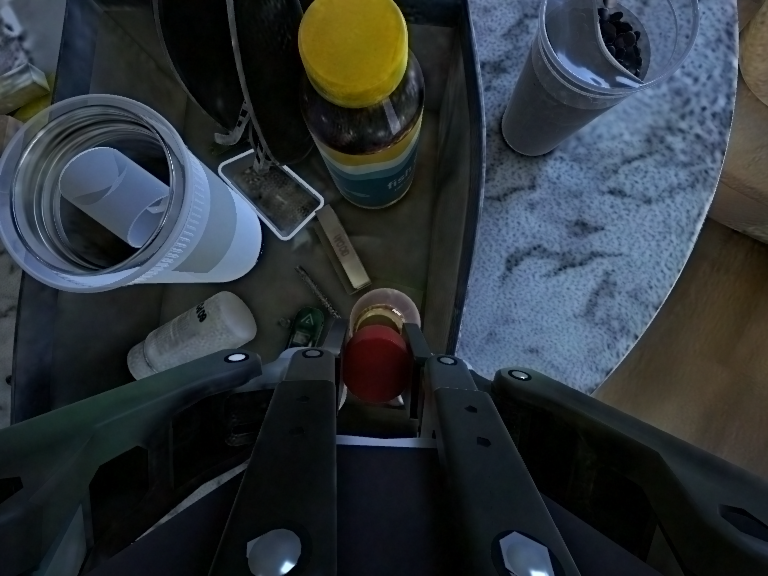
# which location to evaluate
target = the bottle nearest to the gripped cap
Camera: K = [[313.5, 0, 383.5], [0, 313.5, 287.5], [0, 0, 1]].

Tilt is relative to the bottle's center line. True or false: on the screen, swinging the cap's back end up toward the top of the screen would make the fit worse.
False
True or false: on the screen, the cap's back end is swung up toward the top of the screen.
False
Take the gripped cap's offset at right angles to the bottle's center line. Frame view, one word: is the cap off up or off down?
down
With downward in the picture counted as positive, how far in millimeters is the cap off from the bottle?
+5.9 mm
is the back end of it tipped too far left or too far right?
right
